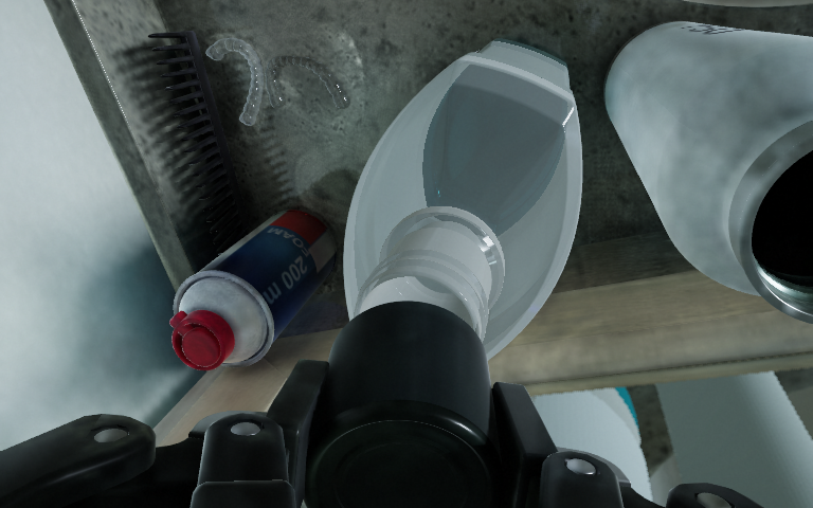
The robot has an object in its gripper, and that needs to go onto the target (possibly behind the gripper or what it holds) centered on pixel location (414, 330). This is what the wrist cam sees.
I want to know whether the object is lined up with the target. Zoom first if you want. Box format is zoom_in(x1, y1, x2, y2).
zoom_in(260, 118, 650, 508)
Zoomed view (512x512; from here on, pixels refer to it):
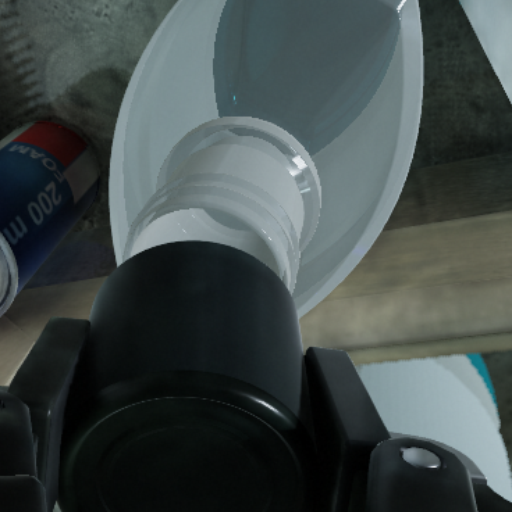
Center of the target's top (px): (202, 279)
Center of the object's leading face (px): (194, 329)
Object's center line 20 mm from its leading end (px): (189, 396)
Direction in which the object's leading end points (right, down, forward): [0.04, -0.41, 0.91]
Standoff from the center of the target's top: 6.4 mm
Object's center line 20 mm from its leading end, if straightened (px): (169, 393)
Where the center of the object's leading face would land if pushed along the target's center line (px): (200, 312)

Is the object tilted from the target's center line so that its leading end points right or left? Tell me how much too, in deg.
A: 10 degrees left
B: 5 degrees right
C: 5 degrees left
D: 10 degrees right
A

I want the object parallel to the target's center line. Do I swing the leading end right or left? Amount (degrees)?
10 degrees right

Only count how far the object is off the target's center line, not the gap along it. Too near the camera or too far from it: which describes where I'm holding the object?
Too far from it.

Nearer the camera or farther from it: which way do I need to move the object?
Nearer the camera.
